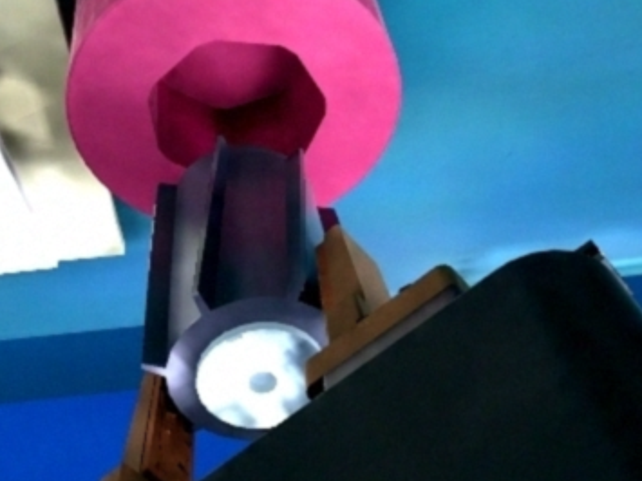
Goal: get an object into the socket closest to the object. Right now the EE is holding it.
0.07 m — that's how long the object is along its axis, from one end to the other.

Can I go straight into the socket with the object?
Not yet. Swing the object's back end 13 degrees away from the camera, pivoting on its leading end. Shift the object 1.2 mm right and 13.3 mm towards the camera. Then guide it straight in.
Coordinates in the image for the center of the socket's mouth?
(237, 115)
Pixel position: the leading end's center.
(243, 209)
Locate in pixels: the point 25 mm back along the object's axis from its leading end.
(249, 260)
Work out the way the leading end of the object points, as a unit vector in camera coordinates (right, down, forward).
[-0.11, -0.55, 0.83]
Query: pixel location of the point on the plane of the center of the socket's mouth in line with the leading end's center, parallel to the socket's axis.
(237, 152)
